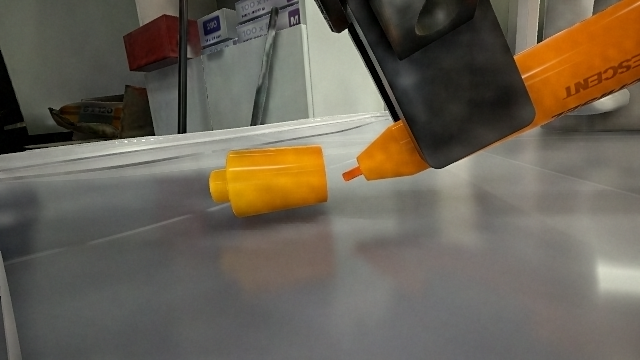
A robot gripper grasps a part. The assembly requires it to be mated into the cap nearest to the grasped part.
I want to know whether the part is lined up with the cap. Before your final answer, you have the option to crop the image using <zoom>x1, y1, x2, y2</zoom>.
<zoom>310, 140, 430, 260</zoom>
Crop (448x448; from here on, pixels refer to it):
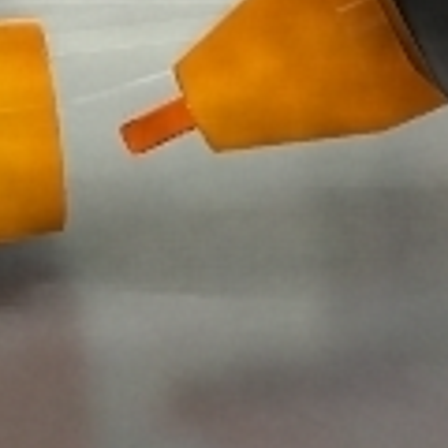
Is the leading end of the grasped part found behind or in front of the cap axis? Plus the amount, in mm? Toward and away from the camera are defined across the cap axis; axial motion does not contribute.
Can't tell exactly from this view: probably between 19.0 mm in front and 3.0 mm in front. I'd look again from closer, or from another side.
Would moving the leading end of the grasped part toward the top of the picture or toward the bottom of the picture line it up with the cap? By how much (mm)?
Up, 1.8 mm
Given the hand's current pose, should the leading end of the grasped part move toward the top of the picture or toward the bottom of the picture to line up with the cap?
Up
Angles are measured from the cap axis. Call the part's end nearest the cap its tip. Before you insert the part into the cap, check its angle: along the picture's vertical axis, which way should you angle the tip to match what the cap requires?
Up
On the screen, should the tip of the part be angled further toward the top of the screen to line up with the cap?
Yes
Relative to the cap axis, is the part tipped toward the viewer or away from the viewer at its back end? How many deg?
Toward, 16°
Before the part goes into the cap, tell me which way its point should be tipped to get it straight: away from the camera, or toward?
Toward
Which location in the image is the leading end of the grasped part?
(127, 140)
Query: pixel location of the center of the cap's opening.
(50, 125)
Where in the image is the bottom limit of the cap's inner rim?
(62, 216)
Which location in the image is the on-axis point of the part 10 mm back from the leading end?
(258, 78)
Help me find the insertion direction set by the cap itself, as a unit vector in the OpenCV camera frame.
[-0.99, 0.12, -0.06]
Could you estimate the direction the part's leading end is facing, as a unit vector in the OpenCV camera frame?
[-0.88, 0.42, 0.21]
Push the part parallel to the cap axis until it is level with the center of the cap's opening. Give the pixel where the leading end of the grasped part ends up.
(59, 149)
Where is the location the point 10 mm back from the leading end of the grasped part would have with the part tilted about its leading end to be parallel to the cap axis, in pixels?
(266, 123)
